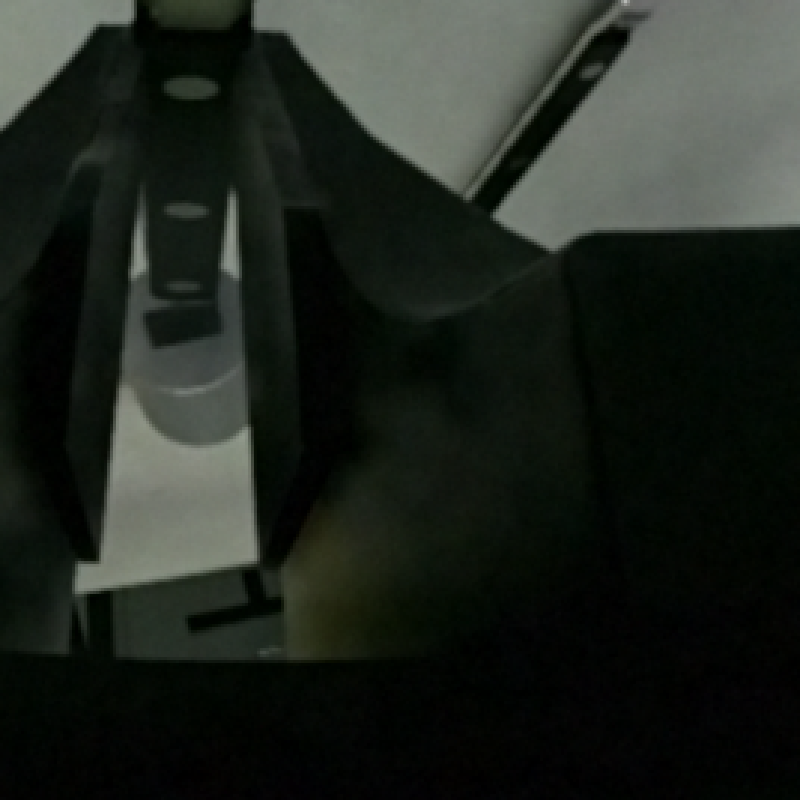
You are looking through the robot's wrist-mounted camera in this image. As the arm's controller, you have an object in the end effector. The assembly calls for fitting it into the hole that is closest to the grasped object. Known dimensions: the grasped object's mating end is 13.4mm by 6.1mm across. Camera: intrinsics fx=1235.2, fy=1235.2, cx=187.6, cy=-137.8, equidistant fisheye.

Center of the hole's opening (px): [183, 323]
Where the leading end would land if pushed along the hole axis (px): [184, 293]
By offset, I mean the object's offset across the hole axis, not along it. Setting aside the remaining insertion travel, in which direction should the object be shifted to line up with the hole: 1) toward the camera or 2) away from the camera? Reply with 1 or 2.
1
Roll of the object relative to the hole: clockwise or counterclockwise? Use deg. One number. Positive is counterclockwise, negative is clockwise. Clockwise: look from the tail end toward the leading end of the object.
-14
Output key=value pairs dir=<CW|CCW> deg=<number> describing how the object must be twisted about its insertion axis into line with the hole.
dir=CCW deg=14
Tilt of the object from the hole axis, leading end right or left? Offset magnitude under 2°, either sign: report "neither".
Left
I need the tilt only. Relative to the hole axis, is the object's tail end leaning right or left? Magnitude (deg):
Right, 4°
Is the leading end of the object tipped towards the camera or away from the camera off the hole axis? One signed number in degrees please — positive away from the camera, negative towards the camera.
8
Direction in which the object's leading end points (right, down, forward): [-0.02, 0.56, 0.83]
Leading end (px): [183, 289]
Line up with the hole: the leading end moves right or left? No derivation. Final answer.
Left
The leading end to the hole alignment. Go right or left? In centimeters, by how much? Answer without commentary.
Left, 0.17 cm
